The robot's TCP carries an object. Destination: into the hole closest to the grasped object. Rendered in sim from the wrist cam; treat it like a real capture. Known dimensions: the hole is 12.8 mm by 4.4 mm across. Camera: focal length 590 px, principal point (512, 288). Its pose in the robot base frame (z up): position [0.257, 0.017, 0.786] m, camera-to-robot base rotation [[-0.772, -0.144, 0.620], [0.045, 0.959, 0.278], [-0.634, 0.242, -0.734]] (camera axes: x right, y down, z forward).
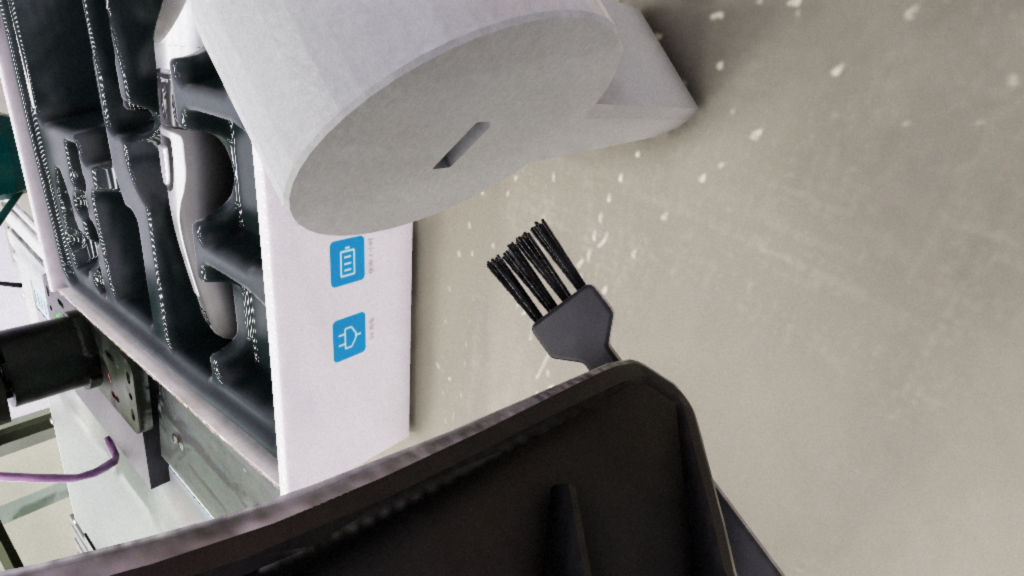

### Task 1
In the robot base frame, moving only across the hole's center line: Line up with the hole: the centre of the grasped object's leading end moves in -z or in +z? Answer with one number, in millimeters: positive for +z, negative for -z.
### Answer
2.0

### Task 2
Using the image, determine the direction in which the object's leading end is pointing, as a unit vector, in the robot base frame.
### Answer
[0.64, -0.76, 0.09]

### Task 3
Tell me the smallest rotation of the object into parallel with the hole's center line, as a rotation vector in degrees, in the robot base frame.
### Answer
[4, 3, -6]

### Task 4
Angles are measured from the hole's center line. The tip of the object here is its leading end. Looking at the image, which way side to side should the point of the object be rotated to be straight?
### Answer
Right

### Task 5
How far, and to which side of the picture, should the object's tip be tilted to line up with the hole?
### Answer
8° to the right

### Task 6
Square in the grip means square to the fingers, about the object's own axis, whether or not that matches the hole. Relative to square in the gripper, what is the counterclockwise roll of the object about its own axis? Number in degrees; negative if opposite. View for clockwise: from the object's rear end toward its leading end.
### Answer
-25

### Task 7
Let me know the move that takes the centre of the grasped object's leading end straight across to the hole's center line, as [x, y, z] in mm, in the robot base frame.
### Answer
[-1.5, -1.0, 2.0]

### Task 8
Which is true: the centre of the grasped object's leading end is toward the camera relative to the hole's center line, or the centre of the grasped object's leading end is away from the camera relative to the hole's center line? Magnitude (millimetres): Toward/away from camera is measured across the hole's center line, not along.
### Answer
2.7 mm away

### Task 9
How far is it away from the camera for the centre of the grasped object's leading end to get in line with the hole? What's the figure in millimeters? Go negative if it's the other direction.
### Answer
-2.7

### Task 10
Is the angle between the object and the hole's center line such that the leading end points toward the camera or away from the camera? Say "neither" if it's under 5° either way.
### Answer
neither

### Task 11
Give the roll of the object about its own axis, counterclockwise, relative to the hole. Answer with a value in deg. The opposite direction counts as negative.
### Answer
-28

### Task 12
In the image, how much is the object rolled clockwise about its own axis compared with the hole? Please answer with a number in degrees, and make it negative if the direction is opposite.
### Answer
28

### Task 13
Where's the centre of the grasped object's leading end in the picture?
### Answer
(512, 239)

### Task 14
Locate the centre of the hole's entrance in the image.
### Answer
(462, 146)

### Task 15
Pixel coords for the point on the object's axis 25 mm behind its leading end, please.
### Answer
(607, 367)

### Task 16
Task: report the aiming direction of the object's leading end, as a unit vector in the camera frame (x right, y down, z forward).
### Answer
[-0.58, -0.80, 0.12]

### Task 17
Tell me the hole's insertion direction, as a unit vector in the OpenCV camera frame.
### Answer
[-0.47, -0.88, 0.11]

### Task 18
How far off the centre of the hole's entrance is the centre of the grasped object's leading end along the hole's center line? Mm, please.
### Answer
16.6 mm

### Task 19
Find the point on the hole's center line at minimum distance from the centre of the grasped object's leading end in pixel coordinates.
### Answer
(511, 236)

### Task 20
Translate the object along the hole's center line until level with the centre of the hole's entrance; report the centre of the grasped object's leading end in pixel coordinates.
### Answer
(465, 151)
